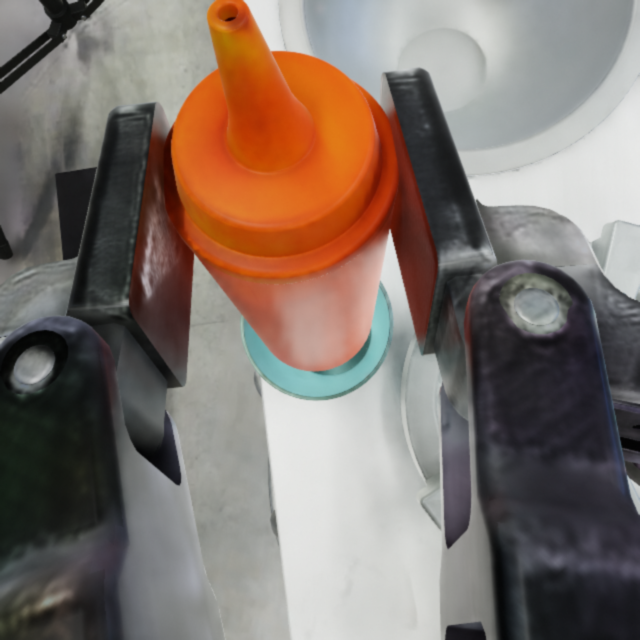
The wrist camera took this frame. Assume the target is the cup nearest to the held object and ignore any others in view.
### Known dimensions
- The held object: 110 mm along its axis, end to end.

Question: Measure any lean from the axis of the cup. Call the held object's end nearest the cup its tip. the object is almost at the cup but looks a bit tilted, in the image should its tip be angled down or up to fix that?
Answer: its tip should be angled up.
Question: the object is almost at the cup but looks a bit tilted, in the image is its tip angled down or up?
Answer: its tip is angled down.
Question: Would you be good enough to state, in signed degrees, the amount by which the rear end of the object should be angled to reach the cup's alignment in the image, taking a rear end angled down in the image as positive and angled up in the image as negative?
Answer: +11°
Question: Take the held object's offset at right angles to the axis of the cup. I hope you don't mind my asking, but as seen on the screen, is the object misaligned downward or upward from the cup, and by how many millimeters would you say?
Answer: Upward, 2 mm
